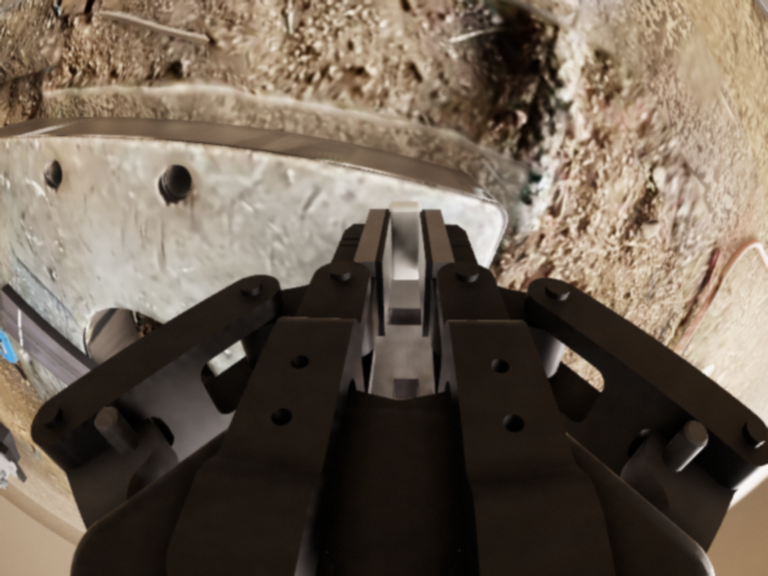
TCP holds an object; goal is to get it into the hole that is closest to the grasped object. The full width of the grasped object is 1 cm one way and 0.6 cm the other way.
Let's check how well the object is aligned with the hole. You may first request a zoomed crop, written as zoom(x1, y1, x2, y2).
zoom(300, 190, 510, 400)
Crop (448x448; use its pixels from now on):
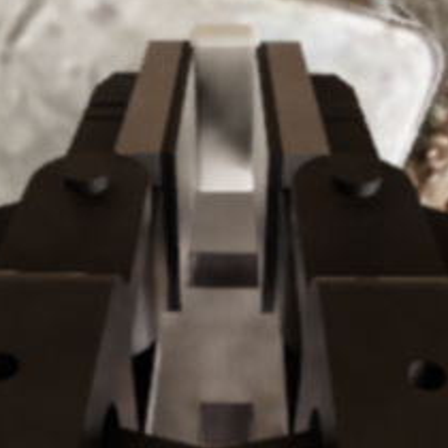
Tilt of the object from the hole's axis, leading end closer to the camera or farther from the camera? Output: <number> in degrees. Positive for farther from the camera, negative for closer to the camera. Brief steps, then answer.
If it were straight, the object would be seen about 60° from end-on
It's seen about 52° from end-on
Its rear end leans 60 - 52 = 8° closer to the camera, so its leading end points farther from the camera
=> 8
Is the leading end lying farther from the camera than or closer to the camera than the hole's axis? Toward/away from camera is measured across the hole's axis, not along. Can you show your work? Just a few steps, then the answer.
Leading end at (224, 183), hole at (227, 269)
Gap along the axis ≈ 11.0 mm
Pushed straight in, it lands at (224, 239)
Its miss has a component of 30.7 px farther from the camera
Scale that way ≈ 3.45 px/mm
Offset = 30.7 / 3.45 = 8.9 mm
=> farther
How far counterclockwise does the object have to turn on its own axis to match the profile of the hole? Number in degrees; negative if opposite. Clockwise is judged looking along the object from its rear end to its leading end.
1
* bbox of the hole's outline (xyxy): [185, 253, 269, 287]
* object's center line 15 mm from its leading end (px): (224, 106)
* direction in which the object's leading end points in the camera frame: [0.04, 0.77, 0.64]
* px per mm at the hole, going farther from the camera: 3.7
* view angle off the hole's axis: 53°
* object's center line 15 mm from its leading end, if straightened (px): (225, 100)
